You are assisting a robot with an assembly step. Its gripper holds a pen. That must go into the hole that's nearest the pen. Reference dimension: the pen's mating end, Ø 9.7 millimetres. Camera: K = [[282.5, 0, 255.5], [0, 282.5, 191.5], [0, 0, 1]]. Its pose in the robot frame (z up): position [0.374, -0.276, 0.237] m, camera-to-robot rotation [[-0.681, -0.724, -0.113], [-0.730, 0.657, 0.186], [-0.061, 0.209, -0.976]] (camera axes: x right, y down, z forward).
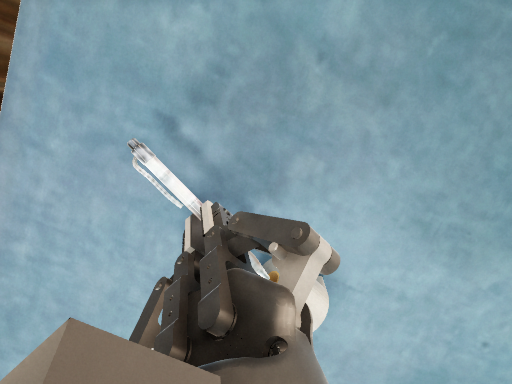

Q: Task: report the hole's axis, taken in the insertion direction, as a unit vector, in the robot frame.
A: [-0.96, 0.00, -0.28]
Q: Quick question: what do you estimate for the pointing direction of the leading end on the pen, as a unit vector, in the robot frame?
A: [-1.00, 0.02, -0.07]
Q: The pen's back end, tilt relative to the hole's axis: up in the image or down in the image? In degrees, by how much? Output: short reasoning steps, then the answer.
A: Leading end at (268, 278)
50 mm back along its center line: (223, 234)
If it were straight, that would be at (222, 242)
The difference has a component of 7.3 px up in the image
At about 1.41 px/mm, that's 7.3 / 1.41 = 5.2 mm
Its back end leans asin(5.2 / 50) = 6° that way, so its leading end points down in the image
Answer: Up, 6 deg
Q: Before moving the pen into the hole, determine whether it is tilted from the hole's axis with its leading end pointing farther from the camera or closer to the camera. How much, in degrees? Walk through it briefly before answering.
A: If it were straight, the pen would be seen about 55° from end-on
It's seen about 66° from end-on
Its back end leans 66 - 55 = 11° farther from the camera, so its leading end points closer to the camera
Answer: Closer, 11 deg
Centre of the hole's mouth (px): (270, 280)
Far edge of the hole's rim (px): (266, 277)
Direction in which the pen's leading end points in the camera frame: [0.67, 0.72, 0.18]
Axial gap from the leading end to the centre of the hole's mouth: 2.4 mm
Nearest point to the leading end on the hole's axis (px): (268, 278)
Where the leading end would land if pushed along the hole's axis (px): (270, 280)
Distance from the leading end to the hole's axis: 0.2 mm
